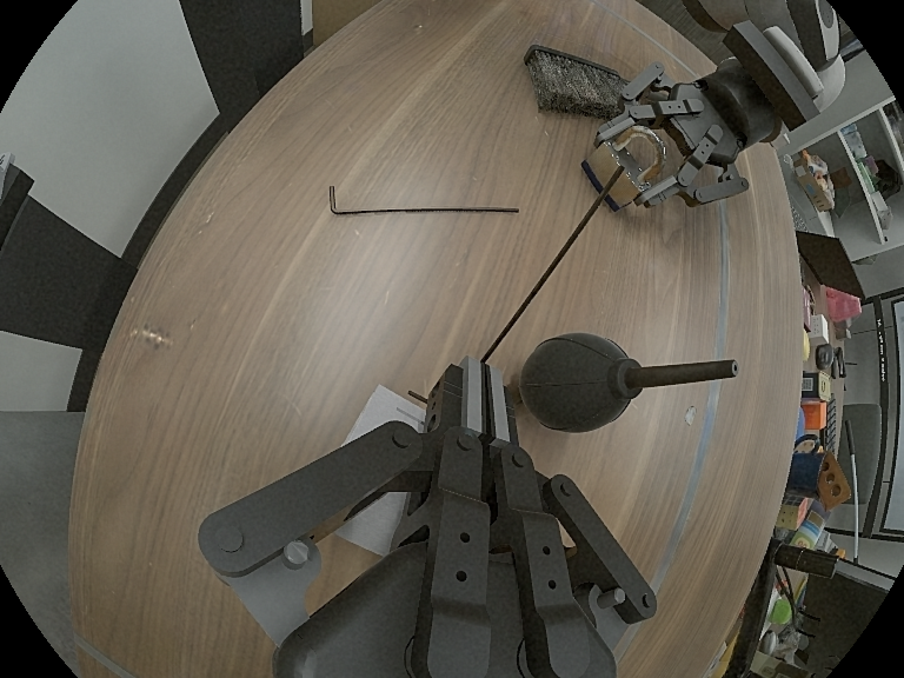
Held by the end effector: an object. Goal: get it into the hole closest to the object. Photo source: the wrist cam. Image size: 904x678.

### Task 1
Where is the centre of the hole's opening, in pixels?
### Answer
[416, 419]
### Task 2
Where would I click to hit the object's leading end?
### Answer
[426, 403]
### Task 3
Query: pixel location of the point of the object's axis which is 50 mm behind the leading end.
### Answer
[487, 316]
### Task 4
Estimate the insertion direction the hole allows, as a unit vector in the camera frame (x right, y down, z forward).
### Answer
[-0.53, 0.79, 0.31]
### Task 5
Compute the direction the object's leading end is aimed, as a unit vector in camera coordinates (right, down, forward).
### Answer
[-0.47, 0.71, 0.52]
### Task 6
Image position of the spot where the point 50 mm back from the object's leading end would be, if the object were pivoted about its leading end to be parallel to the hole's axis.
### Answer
[492, 308]
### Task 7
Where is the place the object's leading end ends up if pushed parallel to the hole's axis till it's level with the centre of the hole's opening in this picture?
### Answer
[417, 416]
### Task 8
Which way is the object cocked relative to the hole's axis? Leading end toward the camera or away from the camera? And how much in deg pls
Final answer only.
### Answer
away, 13.6 deg
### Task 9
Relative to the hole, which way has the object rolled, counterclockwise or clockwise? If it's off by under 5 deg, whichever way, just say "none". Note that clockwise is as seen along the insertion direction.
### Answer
none
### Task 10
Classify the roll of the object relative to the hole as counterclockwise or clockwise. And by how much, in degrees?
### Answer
counterclockwise, 2.5 deg
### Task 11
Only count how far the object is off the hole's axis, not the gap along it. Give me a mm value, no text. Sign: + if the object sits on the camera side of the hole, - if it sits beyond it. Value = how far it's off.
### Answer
-2.4
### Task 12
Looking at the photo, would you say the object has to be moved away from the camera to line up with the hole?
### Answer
No
